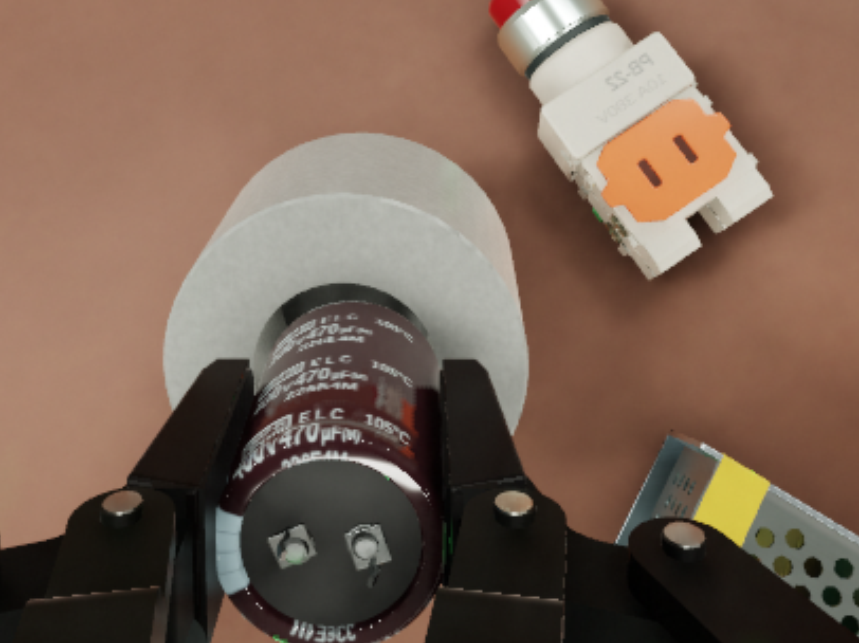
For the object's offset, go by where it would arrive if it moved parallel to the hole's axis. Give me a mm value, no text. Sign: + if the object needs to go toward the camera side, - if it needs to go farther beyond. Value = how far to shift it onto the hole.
-0.7
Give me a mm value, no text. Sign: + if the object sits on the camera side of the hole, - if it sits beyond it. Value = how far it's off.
0.7
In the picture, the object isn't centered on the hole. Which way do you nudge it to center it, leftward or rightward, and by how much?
Leftward, 1.9 mm
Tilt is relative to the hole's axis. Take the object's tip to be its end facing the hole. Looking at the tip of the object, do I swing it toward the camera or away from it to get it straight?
Toward
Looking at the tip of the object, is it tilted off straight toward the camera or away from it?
Away
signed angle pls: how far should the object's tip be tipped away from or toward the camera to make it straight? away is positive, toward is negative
-3.2°
